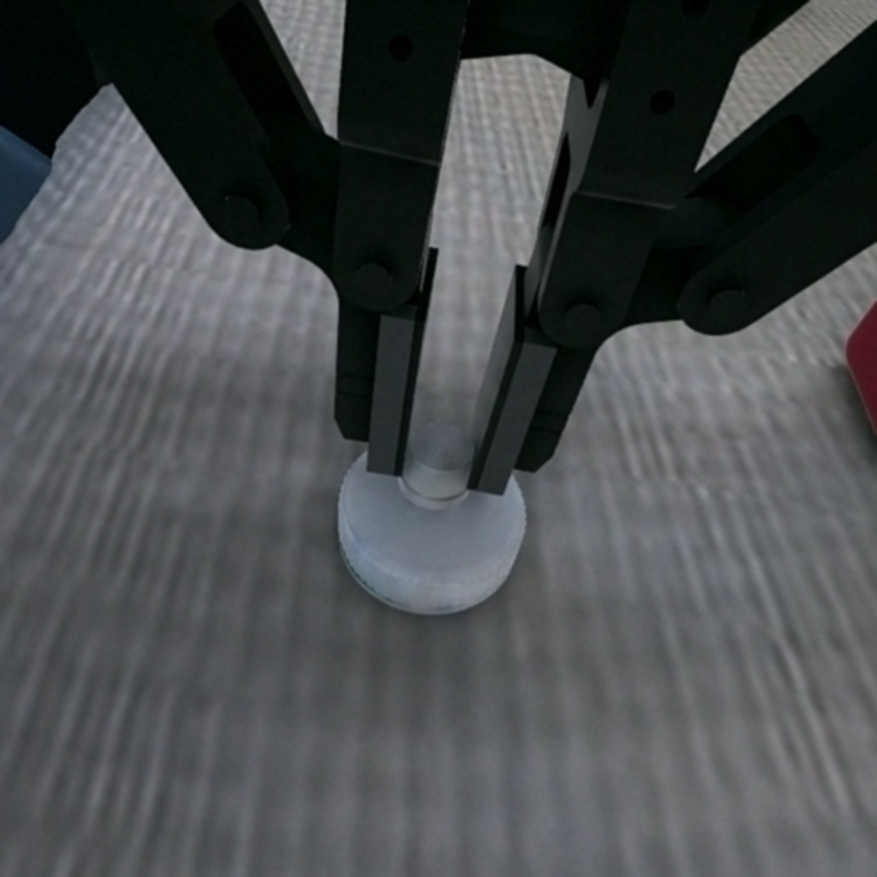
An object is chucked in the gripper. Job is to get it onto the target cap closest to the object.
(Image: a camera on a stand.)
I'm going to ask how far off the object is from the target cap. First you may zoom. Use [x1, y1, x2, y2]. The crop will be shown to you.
[330, 300, 680, 650]
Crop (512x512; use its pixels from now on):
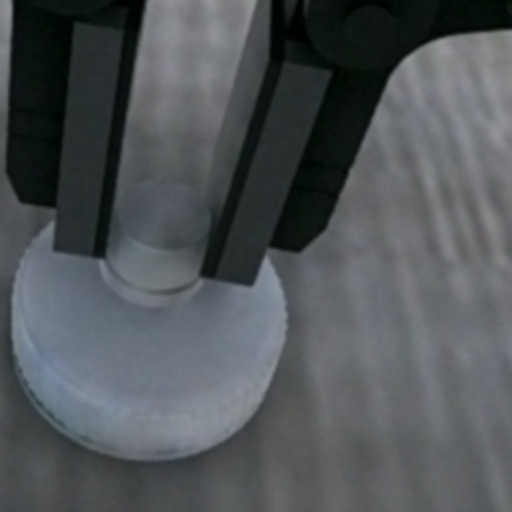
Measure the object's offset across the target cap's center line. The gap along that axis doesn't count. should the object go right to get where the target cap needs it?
yes
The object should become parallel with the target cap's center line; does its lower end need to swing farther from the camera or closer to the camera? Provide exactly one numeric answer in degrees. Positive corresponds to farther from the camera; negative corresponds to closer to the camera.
2
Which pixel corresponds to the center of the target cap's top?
[152, 290]
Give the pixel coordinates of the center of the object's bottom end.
[152, 265]
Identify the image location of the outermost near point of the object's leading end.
[144, 307]
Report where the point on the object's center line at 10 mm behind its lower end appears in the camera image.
[163, 216]
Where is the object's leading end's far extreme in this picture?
[160, 226]
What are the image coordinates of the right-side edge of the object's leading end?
[204, 275]
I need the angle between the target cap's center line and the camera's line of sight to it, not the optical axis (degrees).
36 deg
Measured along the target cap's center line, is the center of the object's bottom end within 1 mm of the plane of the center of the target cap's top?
No
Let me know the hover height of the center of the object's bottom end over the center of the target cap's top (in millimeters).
5.5 mm
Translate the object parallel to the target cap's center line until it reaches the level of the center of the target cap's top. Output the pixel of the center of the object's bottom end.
[148, 289]
